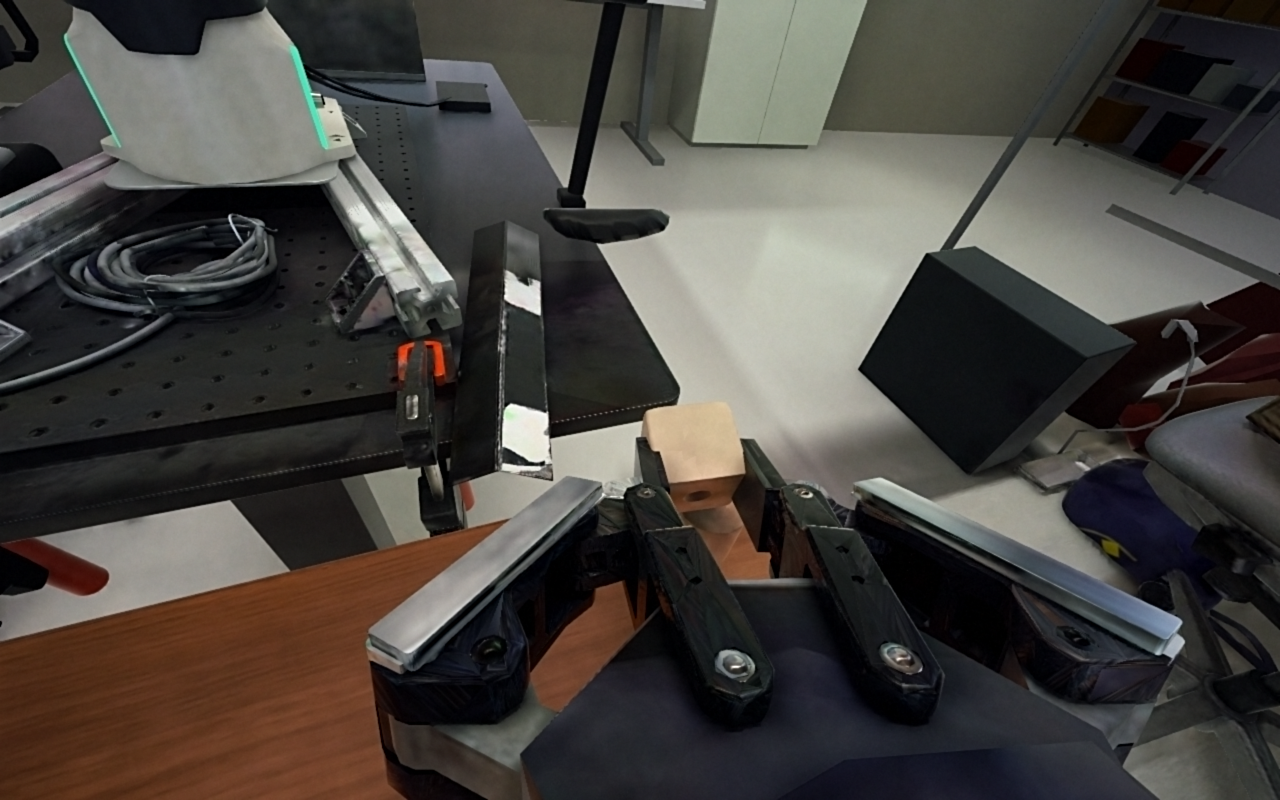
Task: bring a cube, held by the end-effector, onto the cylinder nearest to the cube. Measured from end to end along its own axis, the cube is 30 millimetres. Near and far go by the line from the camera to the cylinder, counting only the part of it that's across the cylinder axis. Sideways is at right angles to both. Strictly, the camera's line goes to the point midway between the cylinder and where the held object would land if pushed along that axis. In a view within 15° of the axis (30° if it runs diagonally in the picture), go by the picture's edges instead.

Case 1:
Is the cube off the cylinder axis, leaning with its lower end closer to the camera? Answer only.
No
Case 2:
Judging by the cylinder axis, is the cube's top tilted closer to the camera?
Yes
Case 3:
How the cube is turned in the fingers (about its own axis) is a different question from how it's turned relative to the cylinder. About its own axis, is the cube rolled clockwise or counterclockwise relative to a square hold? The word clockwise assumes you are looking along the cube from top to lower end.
Counterclockwise
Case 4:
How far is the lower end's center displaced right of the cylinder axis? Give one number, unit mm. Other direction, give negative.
-13.3
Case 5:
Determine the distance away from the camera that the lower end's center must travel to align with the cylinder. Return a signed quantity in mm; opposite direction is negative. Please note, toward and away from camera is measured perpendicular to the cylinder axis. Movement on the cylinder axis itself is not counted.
-0.4
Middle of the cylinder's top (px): (712, 499)
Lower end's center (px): (683, 476)
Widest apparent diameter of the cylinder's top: 77 px
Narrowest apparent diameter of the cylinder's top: 61 px
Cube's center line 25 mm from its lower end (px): (693, 446)
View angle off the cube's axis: 25 deg
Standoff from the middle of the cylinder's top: 6.5 mm
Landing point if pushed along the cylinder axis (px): (680, 486)
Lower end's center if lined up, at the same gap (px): (716, 489)
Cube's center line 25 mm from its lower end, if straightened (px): (696, 432)
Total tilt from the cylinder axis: 13 deg
